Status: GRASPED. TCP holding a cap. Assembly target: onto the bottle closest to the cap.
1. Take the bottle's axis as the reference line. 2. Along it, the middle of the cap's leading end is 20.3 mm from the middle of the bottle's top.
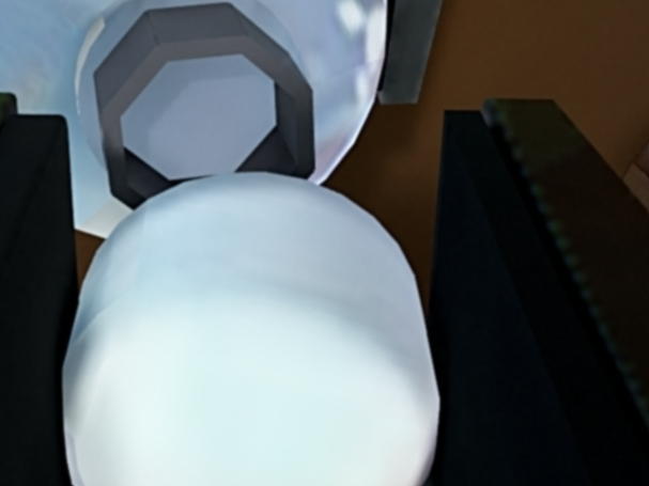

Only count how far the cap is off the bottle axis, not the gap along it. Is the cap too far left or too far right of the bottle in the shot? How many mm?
Left, 2 mm

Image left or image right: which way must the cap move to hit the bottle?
Image right
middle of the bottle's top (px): [211, 143]
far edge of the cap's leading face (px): [299, 459]
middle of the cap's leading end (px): [250, 328]
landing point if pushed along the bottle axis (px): [206, 201]
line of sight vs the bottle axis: 23°

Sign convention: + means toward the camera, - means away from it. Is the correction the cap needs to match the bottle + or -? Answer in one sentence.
The correction is +.

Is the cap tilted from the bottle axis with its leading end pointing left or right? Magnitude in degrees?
right, 11°

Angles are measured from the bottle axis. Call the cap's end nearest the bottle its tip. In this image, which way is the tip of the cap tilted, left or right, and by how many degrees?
Right, 11 degrees
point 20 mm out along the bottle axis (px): [257, 259]
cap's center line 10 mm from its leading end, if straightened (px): [280, 413]
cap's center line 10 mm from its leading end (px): [248, 419]
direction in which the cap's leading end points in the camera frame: [-0.01, -0.51, 0.86]
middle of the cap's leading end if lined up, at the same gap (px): [258, 261]
